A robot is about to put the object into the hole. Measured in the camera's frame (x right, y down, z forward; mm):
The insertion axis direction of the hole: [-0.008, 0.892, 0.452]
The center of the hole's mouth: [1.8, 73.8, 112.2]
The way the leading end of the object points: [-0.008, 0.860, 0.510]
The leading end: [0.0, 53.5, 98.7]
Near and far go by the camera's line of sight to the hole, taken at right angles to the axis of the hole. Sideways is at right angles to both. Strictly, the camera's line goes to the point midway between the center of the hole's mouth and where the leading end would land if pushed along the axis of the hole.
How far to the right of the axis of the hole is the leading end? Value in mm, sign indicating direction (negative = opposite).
-2

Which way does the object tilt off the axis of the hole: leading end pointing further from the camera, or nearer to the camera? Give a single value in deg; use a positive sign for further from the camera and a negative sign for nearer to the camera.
+4

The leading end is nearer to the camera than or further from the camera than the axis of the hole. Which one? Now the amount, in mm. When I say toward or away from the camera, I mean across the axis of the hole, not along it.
nearer, 3 mm
